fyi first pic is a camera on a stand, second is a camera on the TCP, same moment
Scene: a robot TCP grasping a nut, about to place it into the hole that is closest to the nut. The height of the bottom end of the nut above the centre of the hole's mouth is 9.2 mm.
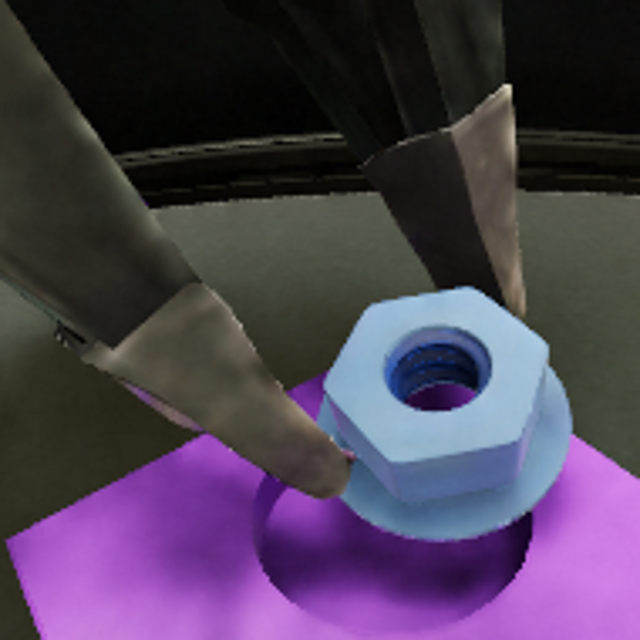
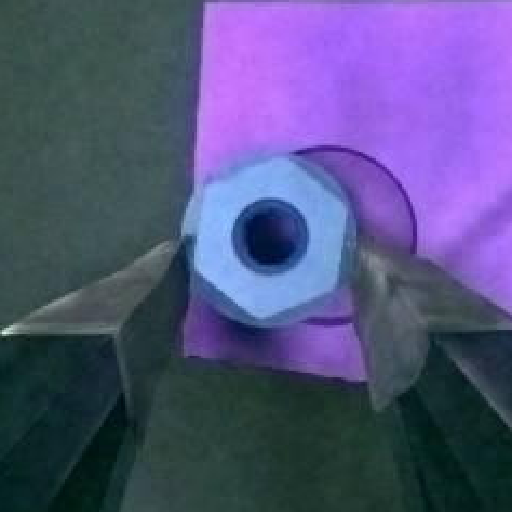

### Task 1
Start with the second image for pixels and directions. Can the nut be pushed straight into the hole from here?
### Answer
No. Swing the nut's back end 13.5° to the left and 4.9° toward the bottom of the picture, pivoting on its leading end. Move the nut 9.6 mm to the right. Then push it straight in.
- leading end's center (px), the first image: (443, 424)
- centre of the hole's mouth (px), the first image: (391, 507)
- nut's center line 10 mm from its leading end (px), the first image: (438, 378)
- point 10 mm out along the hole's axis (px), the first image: (390, 457)
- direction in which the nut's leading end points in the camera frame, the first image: [0.17, 0.59, 0.79]
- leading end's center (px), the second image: (270, 238)
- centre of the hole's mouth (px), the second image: (323, 237)
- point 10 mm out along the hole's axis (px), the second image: (318, 240)
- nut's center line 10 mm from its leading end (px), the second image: (271, 237)
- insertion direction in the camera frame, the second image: [0.17, -0.06, 0.98]
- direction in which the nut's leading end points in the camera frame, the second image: [-0.06, 0.03, 1.00]
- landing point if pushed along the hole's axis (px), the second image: (279, 235)
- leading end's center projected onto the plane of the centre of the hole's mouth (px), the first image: (440, 470)
